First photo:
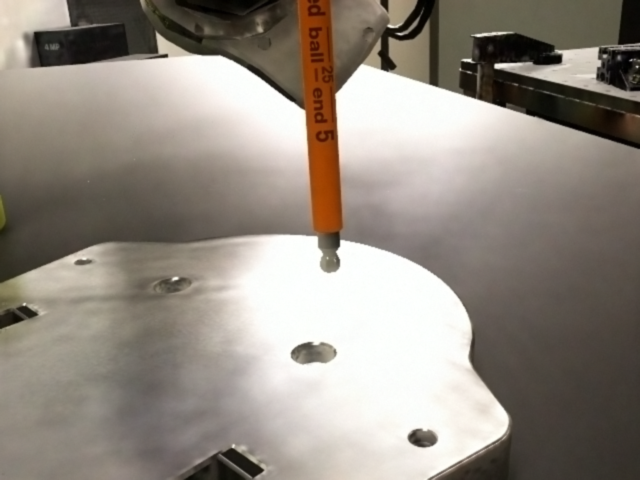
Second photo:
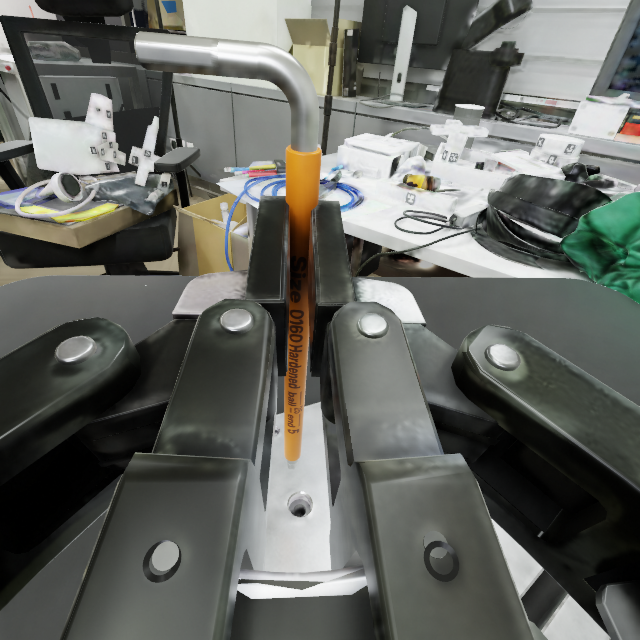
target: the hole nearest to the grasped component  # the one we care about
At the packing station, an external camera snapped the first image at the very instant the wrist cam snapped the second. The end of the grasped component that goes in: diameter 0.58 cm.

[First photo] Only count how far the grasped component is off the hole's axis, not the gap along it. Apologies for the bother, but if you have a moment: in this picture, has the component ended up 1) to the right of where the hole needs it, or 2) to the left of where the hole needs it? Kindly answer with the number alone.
1
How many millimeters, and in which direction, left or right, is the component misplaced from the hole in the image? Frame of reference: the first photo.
5.7 mm, right
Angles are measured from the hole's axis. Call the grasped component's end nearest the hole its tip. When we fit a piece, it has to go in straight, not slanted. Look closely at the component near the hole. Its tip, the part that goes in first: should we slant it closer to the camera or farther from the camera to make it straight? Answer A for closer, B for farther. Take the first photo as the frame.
B
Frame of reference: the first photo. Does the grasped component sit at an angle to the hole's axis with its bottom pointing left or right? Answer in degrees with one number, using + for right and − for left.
+1
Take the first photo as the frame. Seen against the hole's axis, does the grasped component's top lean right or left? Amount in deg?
Left, 1°
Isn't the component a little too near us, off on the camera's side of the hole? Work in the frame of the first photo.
Yes
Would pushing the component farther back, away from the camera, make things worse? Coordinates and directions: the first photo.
No
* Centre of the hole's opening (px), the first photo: (313, 353)
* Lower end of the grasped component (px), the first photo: (330, 270)
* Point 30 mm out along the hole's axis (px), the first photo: (308, 254)
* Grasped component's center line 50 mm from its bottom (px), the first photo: (319, 75)
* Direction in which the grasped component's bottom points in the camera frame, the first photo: [0.06, 0.96, 0.28]
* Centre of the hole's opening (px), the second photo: (300, 504)
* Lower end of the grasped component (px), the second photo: (292, 465)
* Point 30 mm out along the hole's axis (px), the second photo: (302, 471)
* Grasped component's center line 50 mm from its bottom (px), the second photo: (294, 402)
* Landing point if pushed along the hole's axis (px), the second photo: (290, 494)
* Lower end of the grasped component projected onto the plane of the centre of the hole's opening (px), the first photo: (334, 359)
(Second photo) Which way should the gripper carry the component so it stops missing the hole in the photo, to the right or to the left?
It should carry it to the right.
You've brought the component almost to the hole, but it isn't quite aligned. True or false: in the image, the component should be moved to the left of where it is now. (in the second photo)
False
